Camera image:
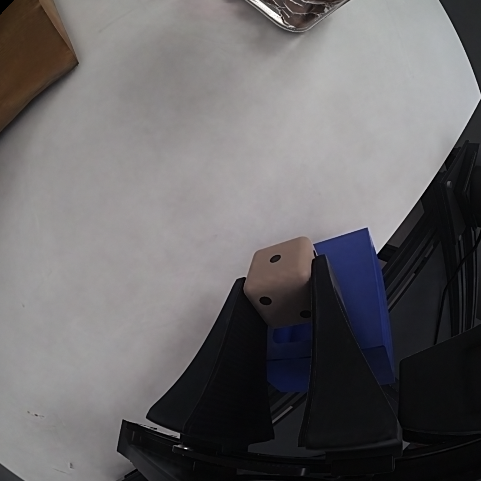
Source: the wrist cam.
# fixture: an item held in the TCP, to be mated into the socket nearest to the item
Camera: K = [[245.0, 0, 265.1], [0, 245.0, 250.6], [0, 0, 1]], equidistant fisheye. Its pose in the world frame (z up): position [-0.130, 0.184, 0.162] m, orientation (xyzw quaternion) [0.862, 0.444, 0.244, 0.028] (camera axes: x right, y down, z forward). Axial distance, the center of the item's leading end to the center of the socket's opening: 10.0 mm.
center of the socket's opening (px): (306, 313)
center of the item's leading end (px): (300, 304)
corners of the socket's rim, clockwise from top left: (282, 295), (338, 282), (336, 335), (270, 344)
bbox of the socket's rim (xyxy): [270, 282, 338, 344]
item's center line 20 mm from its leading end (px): (284, 275)
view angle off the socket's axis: 46.3°
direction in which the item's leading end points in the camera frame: [0.44, 0.77, 0.47]
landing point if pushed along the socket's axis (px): (308, 316)
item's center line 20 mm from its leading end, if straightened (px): (282, 276)
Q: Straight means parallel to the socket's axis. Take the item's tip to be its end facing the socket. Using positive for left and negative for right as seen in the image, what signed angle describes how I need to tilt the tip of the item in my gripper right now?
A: -3.0°
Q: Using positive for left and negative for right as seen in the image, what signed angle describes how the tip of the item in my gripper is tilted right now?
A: 3.0°
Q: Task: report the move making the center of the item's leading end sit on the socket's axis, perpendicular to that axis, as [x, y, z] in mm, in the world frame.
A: [0.0, 0.5, -3.1]
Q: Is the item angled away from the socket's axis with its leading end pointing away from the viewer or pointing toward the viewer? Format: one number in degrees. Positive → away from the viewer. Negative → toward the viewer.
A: 1.6
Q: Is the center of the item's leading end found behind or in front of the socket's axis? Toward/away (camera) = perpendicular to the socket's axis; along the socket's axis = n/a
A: in front
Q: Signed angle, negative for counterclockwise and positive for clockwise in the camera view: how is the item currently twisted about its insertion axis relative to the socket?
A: -5.2°
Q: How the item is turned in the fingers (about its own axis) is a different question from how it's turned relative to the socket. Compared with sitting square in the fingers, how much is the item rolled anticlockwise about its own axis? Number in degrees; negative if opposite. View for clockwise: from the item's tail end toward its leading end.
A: 1.7
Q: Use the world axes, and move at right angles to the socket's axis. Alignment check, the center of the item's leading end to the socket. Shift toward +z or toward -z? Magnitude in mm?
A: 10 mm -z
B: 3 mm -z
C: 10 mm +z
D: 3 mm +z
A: B
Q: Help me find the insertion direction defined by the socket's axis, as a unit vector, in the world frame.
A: [1.00, 0.00, 0.00]
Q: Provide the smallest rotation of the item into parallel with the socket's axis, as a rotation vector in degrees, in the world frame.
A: [0, -2, 3]
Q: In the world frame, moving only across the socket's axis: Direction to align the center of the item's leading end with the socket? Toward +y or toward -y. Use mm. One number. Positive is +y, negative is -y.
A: 1
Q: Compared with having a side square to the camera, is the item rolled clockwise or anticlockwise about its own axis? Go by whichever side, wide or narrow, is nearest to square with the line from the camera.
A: clockwise
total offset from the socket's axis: 3 mm
